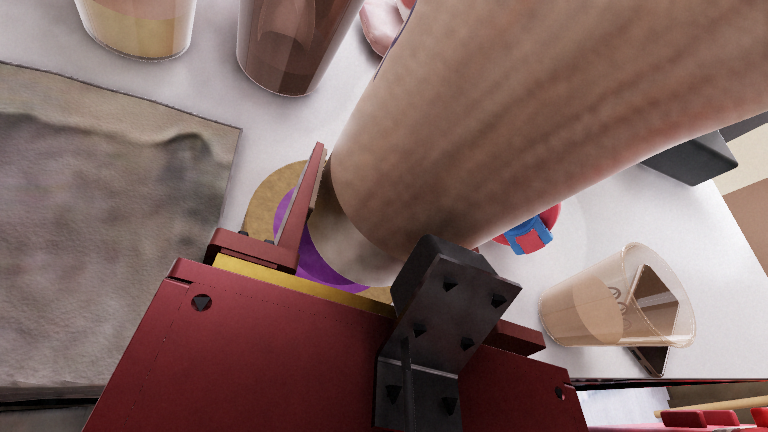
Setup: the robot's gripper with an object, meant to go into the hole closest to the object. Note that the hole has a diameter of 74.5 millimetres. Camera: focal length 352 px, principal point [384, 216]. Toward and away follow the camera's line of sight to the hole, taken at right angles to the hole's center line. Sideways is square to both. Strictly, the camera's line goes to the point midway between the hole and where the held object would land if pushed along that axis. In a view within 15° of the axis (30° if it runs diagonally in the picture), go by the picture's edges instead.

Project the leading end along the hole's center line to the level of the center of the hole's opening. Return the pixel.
[334, 259]
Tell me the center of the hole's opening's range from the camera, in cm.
24.6 cm
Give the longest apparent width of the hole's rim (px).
108 px
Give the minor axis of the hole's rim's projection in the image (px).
93 px
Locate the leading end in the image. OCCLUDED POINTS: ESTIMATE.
[369, 224]
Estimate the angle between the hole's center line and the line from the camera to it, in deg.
32°
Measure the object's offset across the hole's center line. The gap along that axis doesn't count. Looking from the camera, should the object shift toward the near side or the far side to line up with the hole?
Far side
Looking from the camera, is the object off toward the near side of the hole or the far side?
Near side
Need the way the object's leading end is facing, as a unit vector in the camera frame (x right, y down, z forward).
[-0.46, 0.43, 0.78]
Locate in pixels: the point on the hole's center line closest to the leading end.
[371, 193]
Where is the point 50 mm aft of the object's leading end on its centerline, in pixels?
[418, 176]
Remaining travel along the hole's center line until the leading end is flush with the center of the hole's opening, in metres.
0.0553 m
